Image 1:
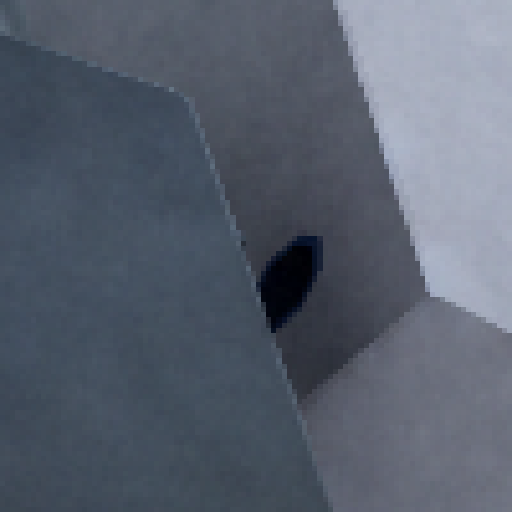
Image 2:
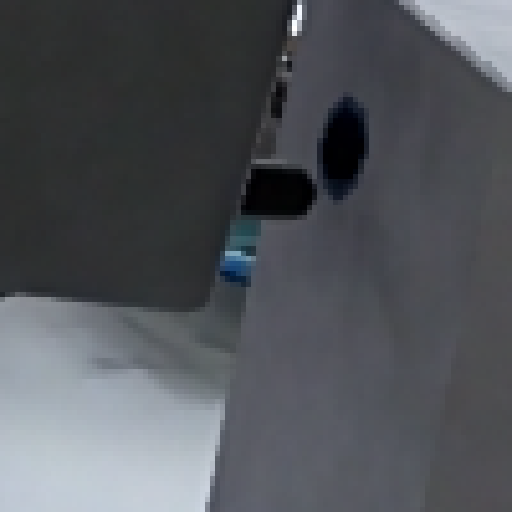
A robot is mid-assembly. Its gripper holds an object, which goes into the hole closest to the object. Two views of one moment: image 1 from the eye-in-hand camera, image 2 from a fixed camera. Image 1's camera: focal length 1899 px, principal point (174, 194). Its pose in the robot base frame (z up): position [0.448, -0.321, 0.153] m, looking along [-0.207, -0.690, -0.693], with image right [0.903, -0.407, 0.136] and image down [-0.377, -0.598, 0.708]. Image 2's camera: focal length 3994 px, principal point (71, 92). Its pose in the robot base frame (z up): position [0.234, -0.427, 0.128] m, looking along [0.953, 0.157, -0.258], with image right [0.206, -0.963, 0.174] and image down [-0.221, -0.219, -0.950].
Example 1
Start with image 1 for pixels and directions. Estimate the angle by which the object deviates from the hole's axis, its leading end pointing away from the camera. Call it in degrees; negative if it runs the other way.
-4.4
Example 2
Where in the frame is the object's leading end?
(246, 269)
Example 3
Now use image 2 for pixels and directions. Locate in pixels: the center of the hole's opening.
(342, 148)
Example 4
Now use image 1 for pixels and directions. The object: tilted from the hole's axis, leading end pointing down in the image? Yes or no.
No
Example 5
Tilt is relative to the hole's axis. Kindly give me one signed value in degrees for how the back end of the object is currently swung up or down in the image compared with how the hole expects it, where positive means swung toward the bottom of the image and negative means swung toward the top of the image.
+5.7°
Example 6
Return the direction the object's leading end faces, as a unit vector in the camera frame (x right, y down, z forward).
[0.83, 0.30, 0.47]
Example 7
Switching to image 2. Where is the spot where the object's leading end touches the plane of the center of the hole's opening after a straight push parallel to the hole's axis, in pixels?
(344, 196)
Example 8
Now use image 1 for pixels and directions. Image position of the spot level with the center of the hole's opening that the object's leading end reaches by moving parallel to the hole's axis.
(261, 276)
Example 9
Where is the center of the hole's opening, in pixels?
(284, 285)
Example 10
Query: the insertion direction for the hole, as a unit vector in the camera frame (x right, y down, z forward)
[0.76, 0.38, 0.53]
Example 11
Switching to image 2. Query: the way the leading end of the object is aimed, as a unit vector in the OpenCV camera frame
[0.92, 0.06, 0.39]
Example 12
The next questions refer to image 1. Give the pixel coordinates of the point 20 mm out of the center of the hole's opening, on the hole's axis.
(28, 162)
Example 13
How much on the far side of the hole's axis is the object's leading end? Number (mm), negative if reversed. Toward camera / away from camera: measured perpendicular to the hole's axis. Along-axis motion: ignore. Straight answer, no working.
+2.6
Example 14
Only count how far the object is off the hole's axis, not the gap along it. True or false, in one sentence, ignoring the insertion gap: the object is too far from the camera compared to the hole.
True, it is too far from the camera.
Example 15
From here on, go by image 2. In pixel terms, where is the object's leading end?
(320, 193)
